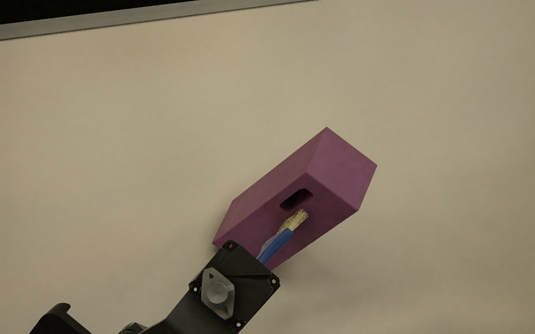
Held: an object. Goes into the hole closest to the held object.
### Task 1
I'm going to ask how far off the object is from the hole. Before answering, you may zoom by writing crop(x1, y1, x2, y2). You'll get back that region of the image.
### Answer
crop(240, 170, 370, 300)
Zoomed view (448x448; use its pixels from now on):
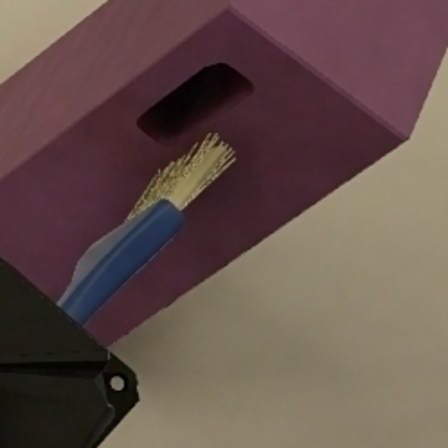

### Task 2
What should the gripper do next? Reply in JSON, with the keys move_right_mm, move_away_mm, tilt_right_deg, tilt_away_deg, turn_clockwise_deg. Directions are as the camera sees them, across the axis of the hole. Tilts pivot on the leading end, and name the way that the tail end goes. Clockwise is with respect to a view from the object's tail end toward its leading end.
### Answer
{"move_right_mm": -3.7, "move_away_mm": -10.6, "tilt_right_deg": 12, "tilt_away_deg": 3, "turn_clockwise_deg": 0}
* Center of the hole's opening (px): [194, 105]
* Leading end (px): [197, 164]
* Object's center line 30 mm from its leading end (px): [91, 289]
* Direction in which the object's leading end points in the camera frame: [0.51, -0.57, 0.64]
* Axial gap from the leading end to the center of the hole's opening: 1.3 mm
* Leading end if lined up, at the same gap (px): [192, 112]
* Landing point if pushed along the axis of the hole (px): [199, 157]
